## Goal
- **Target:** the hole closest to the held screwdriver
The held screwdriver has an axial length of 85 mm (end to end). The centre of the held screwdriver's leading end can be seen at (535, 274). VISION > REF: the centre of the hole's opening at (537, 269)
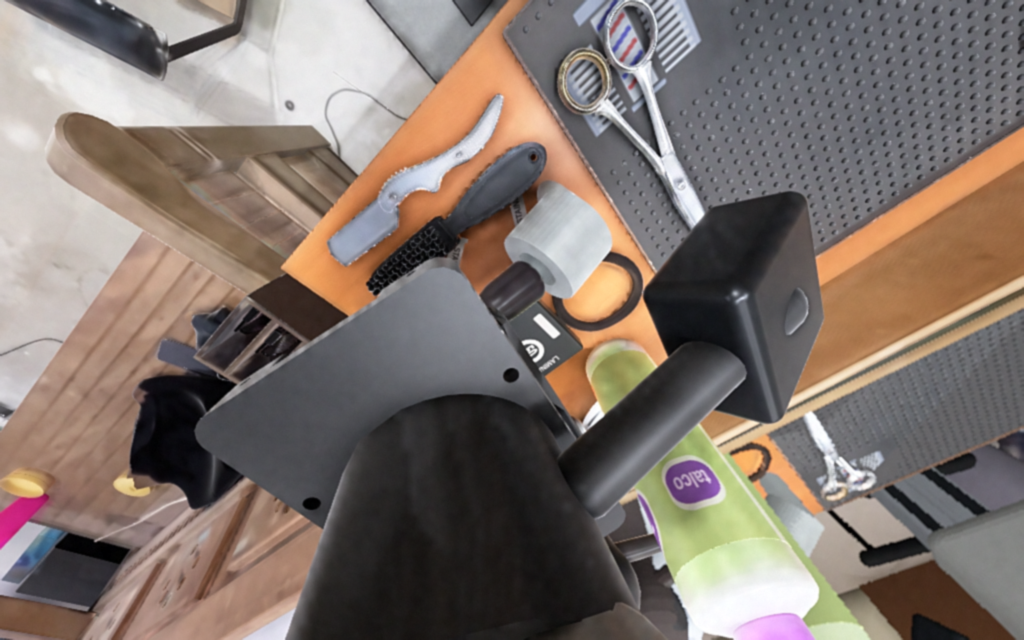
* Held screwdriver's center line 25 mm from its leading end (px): (500, 301)
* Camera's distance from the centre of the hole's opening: 18.7 cm
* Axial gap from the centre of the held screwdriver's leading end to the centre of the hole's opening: 3 mm
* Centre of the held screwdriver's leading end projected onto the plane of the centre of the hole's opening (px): (538, 270)
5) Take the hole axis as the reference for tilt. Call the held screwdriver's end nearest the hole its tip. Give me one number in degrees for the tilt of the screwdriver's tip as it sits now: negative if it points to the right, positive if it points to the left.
-10.7°
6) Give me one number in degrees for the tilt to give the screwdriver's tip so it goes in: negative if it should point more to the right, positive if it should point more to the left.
+10.7°
